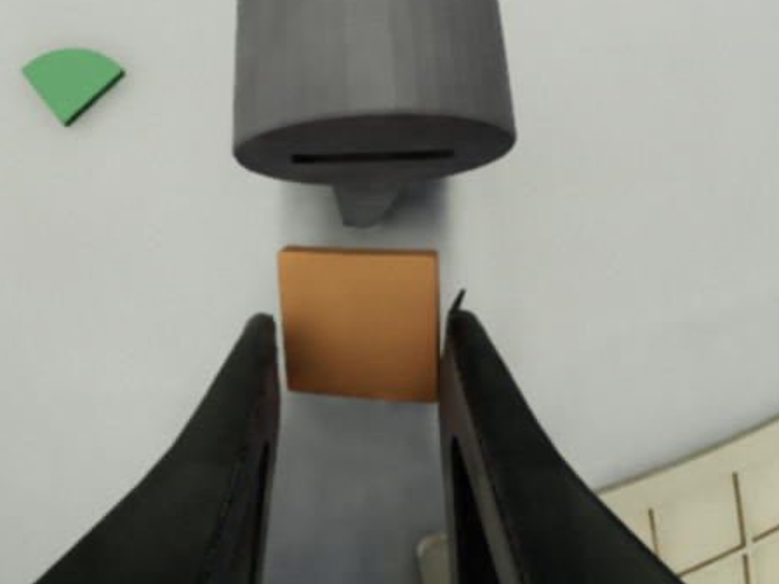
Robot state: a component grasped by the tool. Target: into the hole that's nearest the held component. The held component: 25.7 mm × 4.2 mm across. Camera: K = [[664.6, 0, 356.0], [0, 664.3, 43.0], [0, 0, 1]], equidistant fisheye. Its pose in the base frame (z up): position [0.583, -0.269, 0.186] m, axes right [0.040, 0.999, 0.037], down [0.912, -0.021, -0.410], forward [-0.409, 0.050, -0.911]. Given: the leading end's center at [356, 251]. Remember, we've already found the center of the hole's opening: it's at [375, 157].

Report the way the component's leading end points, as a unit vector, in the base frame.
[-0.93, -0.02, 0.38]
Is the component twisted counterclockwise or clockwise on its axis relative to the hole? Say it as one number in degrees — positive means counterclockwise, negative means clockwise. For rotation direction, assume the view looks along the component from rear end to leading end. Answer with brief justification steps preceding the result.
Across its leading end, its midline runs from [280, 247] to [437, 252]
Matched to the hole, that would run from [274, 254] to [437, 245]
So it's rolled about 17° counterclockwise
Answer: 17
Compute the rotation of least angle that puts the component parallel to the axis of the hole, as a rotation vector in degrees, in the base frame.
[0, -22, -1]
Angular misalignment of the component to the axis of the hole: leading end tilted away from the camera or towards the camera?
Towards
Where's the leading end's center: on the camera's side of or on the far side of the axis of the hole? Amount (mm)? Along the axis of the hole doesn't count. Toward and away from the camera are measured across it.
0.1 mm to the far side
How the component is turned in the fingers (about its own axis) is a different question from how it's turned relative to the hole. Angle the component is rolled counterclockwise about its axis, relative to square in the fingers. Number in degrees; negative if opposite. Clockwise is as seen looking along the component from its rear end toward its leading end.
14
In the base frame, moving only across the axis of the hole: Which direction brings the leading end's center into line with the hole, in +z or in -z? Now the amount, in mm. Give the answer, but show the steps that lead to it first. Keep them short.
Move right ≈ 3.7 mm, along [0.00, 1.00, 0.06]
Move away from the camera ≈ -0.1 mm, along [0.00, 0.06, -1.00]
z: 3.7 × 0.06 + -0.1 × -1.0 = 0.3 mm
Answer: 0.3 mm +z
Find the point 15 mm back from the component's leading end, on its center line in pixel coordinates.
[360, 337]
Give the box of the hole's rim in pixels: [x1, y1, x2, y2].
[290, 148, 460, 163]
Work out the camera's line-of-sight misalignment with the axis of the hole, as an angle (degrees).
76
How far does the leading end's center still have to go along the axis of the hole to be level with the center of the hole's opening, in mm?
15.3 mm
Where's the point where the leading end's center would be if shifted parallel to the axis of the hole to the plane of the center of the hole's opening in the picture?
[352, 158]
